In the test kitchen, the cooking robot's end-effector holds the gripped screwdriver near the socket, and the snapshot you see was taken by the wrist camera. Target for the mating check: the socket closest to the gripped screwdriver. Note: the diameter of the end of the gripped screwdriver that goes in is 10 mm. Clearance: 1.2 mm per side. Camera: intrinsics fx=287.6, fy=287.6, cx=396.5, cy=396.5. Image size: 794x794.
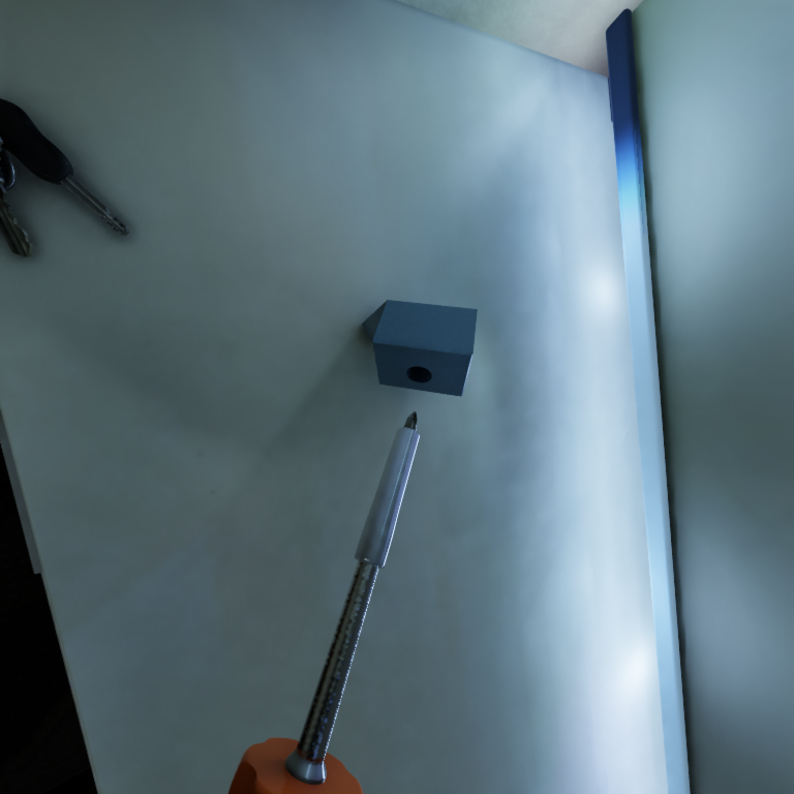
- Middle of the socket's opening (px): [419, 374]
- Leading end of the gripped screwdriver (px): [415, 412]
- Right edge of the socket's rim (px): [431, 377]
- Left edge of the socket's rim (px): [406, 372]
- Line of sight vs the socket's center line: 52°
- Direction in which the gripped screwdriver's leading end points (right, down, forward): [0.28, -0.77, 0.57]
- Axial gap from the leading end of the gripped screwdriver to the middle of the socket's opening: 0.022 m
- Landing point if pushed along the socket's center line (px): [423, 372]
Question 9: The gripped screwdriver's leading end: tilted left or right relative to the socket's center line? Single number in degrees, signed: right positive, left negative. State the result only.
4
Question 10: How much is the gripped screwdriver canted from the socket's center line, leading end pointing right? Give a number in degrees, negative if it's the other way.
4
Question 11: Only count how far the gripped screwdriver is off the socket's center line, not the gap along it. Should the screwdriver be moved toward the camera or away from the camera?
away from the camera
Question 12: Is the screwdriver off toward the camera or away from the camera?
toward the camera
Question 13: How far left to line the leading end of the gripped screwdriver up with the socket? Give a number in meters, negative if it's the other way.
0.002
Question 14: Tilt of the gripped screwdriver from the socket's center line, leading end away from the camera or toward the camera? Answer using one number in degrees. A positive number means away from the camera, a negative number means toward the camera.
3
